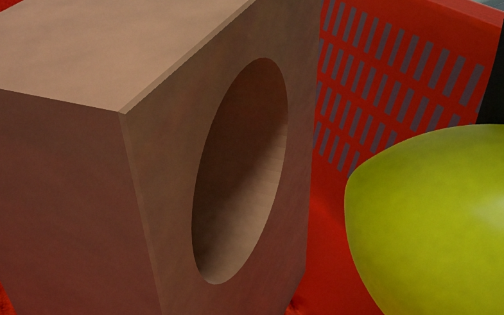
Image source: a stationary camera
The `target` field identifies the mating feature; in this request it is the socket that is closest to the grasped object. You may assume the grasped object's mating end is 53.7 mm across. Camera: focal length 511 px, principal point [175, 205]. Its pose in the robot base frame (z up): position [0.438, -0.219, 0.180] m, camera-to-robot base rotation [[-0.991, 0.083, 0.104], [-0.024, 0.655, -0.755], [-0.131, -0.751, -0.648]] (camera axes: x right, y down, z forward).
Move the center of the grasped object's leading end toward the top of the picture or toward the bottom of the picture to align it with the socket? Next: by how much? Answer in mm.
down, 4.9 mm
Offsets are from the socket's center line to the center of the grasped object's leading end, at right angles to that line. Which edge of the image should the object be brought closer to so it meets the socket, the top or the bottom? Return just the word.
bottom
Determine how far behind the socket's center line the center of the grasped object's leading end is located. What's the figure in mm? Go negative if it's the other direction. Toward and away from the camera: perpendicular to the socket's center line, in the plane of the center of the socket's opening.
-1.1
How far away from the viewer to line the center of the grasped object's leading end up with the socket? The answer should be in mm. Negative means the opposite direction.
1.1
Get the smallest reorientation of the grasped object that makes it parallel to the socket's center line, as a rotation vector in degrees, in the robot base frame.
[8, 15, 3]
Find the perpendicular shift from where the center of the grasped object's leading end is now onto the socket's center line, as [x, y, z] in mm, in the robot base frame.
[1.1, 2.0, -4.4]
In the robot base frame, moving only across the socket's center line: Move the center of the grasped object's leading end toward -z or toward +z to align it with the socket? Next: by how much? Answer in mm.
-z, 4.4 mm
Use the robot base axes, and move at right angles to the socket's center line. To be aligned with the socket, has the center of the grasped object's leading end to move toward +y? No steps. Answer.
yes
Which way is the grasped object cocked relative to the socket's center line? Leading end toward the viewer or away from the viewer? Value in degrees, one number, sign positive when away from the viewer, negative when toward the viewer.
-9
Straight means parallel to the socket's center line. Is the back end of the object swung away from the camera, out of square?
Yes
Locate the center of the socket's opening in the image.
[247, 175]
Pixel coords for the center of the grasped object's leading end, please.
[349, 176]
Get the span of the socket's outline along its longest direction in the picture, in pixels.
232 px
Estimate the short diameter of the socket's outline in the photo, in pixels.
81 px
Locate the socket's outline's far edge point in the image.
[279, 180]
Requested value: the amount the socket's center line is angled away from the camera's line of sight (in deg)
70°
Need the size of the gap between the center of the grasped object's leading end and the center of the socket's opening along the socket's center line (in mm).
24.7 mm
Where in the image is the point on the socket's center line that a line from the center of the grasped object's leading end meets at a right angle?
[344, 197]
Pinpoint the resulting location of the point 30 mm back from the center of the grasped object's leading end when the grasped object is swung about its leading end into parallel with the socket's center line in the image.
[499, 208]
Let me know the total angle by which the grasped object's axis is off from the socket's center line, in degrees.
17°
